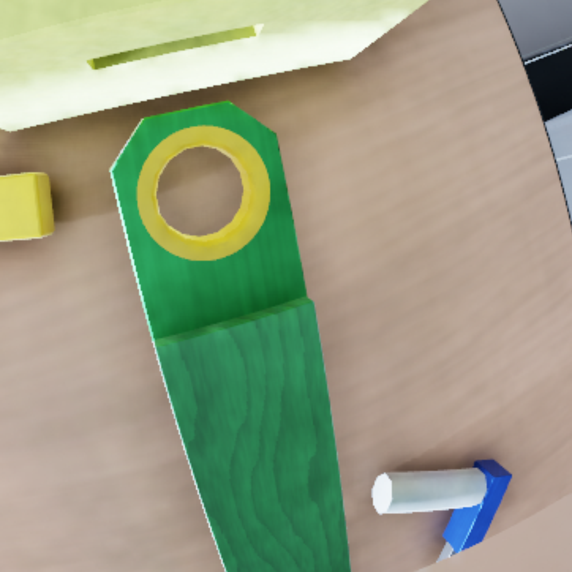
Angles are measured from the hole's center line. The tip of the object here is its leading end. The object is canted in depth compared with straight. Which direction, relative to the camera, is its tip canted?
Toward the camera
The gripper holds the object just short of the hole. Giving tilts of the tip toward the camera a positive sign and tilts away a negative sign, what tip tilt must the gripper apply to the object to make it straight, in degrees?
-6°
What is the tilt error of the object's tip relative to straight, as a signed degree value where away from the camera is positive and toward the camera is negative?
-6°
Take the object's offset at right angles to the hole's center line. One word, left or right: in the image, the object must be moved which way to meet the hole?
right
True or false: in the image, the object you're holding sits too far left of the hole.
True
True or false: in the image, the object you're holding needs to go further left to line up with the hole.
False
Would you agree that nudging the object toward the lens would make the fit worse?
No
